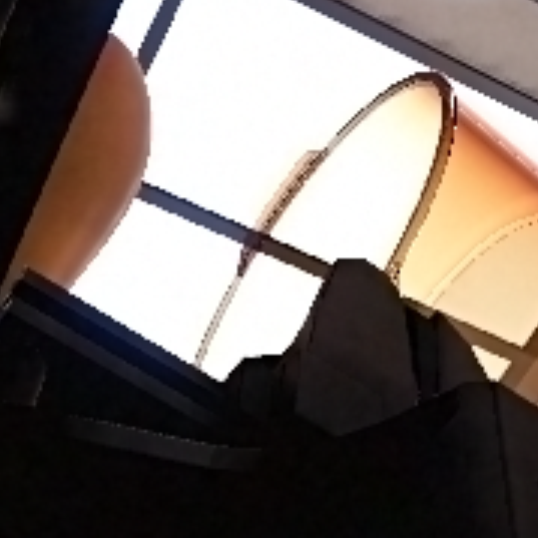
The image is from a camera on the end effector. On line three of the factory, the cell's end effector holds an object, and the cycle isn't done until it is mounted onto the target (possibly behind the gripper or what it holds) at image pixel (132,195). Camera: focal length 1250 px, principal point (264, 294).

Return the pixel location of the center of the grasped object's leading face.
(300, 268)
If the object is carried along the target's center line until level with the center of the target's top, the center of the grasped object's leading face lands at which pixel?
(125, 192)
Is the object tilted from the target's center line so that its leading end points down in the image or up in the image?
up
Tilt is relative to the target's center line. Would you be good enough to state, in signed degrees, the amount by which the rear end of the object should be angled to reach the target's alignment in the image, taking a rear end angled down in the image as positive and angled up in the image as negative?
-9°
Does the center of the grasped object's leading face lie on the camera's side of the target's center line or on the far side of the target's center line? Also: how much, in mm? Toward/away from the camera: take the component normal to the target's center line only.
Hard to tell from this view: somewhere between 5.0 mm to the far side and 22.0 mm to the far side. I'd look again from closer, or from another side.
